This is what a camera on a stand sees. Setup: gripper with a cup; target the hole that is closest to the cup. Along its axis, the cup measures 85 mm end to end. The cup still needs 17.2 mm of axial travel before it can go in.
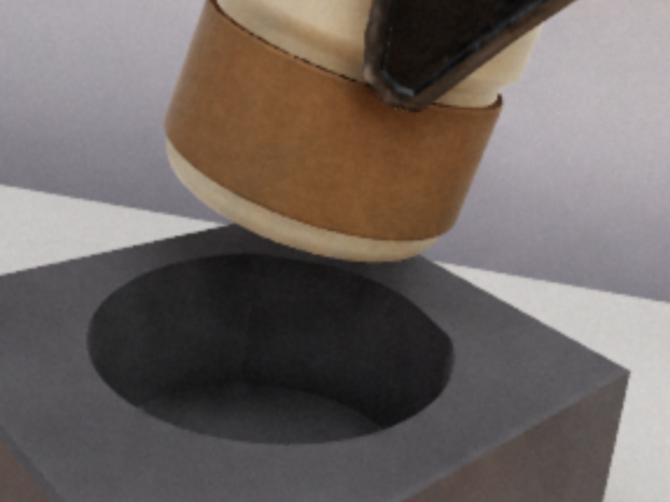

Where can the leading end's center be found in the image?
(302, 195)
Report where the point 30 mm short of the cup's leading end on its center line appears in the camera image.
(347, 76)
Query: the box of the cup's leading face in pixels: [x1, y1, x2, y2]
[168, 135, 428, 267]
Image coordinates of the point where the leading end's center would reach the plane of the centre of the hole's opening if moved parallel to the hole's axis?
(292, 264)
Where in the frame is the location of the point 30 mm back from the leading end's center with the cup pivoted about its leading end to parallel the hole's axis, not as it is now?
(319, 69)
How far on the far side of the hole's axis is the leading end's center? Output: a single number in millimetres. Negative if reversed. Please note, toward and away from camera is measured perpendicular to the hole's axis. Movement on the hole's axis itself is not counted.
31.0
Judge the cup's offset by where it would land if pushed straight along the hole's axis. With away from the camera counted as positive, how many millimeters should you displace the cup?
-31.0 mm
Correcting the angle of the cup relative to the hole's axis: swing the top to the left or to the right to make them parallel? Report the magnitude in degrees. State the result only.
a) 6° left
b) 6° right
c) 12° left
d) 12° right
c
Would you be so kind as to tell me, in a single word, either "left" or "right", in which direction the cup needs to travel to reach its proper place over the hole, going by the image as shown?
left
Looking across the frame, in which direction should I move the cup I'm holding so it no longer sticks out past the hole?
To the left.
